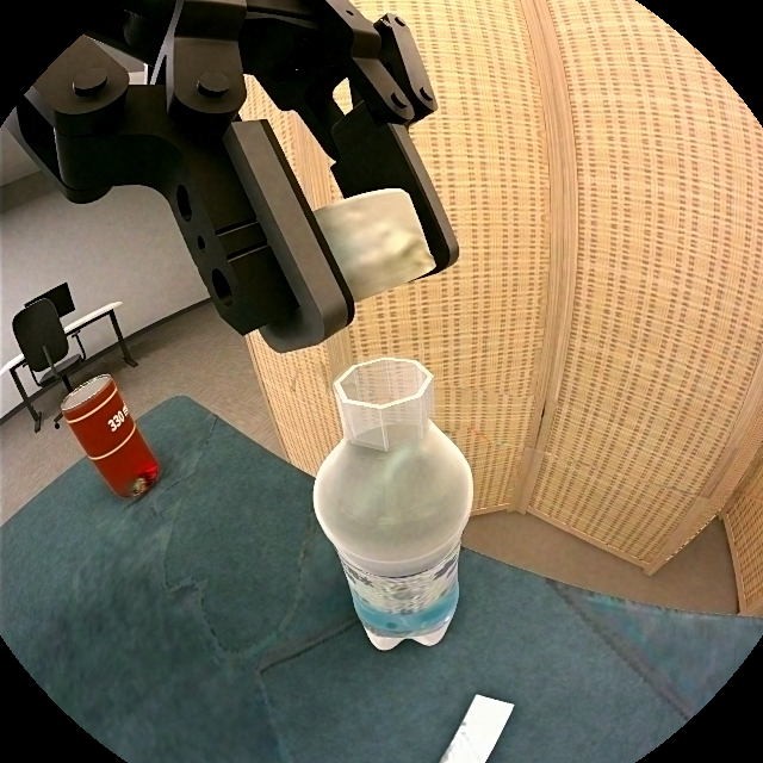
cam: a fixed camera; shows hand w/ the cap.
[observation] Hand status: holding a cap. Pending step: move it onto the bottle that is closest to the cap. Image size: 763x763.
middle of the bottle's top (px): (383, 379)
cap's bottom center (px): (364, 287)
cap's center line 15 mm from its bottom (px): (339, 222)
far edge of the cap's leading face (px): (365, 280)
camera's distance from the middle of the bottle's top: 8.2 cm
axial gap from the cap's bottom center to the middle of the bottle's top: 26 mm
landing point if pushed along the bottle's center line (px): (378, 390)
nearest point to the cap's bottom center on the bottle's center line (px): (370, 282)
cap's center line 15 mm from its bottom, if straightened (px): (354, 218)

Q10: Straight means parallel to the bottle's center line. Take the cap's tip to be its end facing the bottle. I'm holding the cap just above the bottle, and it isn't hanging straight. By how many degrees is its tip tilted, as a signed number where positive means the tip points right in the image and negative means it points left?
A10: 12°

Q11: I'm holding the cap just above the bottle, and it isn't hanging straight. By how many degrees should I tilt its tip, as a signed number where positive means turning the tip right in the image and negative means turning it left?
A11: -12°

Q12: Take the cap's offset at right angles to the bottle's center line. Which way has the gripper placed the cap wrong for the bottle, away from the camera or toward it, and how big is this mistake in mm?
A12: Toward the camera, 5 mm.

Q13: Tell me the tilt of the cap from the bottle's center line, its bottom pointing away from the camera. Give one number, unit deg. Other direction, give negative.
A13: -6

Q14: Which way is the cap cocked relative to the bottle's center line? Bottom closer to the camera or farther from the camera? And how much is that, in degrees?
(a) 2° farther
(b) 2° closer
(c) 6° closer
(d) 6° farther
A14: c

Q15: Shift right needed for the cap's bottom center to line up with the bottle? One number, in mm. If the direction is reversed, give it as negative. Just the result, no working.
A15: 2

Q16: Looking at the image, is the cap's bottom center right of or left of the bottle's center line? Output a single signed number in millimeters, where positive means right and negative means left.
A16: -2
